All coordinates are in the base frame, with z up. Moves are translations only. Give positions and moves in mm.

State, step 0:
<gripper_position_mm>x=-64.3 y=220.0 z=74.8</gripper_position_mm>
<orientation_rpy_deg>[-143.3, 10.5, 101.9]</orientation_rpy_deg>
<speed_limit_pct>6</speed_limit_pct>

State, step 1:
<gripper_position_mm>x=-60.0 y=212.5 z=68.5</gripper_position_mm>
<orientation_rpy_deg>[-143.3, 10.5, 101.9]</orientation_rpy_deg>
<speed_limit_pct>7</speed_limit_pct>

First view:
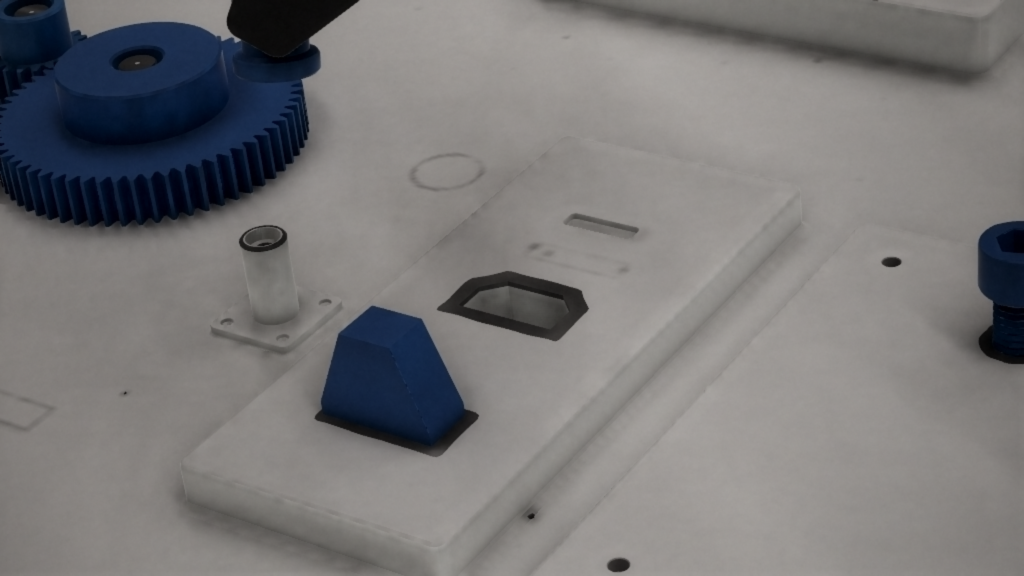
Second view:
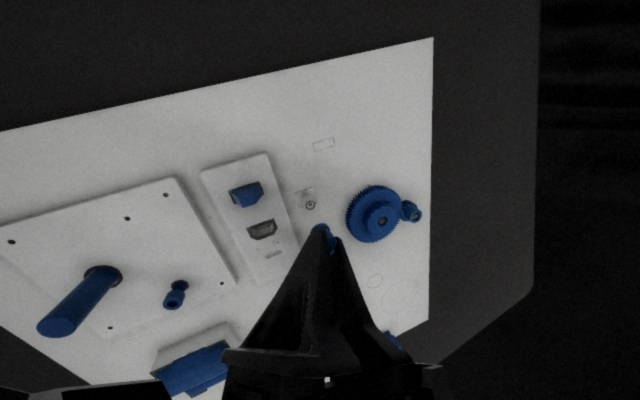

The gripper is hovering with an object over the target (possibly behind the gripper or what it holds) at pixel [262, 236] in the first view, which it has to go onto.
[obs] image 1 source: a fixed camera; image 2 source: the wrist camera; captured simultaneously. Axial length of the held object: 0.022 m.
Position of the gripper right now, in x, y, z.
x=-60.0 y=212.5 z=68.5
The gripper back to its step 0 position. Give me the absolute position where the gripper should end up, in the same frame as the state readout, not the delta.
x=-64.3 y=220.0 z=74.8
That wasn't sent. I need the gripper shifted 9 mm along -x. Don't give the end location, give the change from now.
x=-9.0 y=0.0 z=0.0
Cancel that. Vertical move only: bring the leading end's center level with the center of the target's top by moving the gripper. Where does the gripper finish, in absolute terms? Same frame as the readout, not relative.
x=-60.0 y=212.5 z=39.3
